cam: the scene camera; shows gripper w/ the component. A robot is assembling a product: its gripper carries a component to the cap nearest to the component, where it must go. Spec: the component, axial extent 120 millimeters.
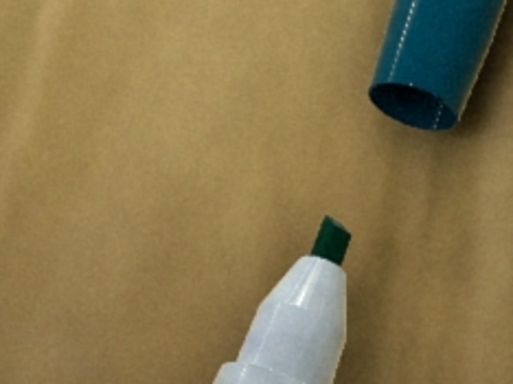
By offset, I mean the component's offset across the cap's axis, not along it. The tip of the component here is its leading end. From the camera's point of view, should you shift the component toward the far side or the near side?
The far side
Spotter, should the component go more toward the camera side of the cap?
No
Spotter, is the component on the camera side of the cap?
Yes
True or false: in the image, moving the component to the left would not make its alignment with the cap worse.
False
